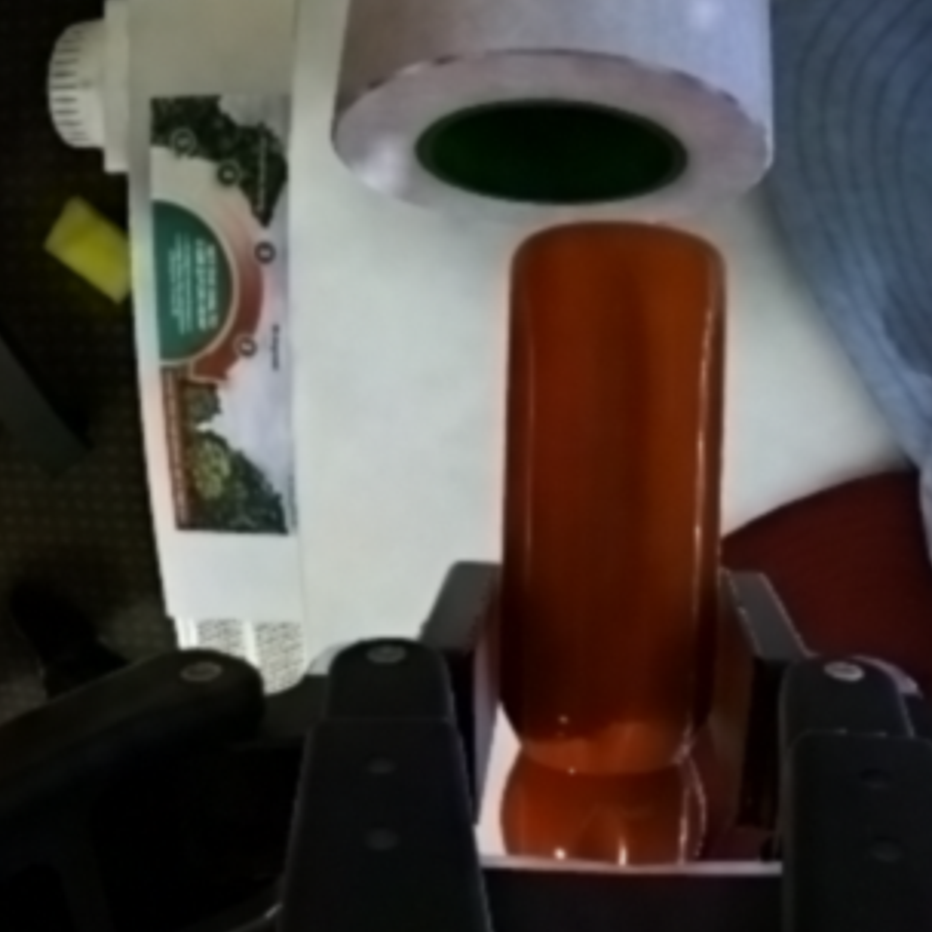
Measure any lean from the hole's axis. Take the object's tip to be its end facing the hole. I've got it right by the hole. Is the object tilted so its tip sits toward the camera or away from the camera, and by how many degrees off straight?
Tip toward the camera, 6°
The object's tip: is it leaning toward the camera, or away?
toward
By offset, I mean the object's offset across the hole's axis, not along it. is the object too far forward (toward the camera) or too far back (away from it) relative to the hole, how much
too far forward, 4.4 mm
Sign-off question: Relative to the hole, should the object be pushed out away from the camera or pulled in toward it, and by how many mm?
Out away from the camera, 4.4 mm
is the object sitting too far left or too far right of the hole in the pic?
too far right
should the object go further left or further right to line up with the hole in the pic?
further left
